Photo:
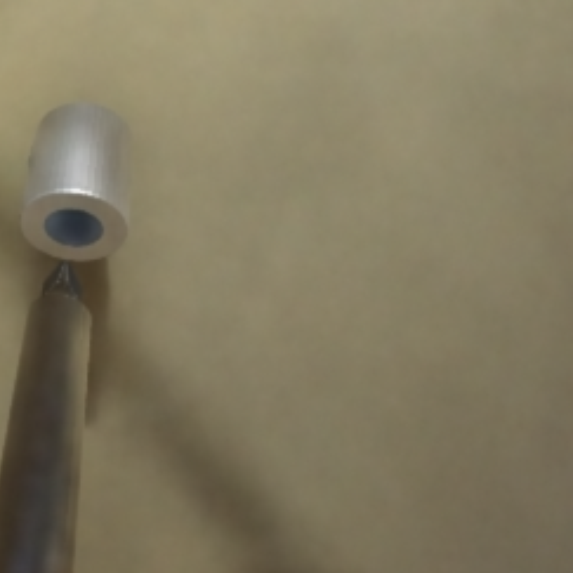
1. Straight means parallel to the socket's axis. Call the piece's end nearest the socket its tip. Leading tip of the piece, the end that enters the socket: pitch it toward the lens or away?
Toward the lens

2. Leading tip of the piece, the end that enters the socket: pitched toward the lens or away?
Away

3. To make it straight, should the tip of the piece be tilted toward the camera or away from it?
The tip should be tilted 11° toward the camera.

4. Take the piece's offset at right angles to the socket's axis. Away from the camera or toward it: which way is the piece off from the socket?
toward

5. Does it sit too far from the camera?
No.
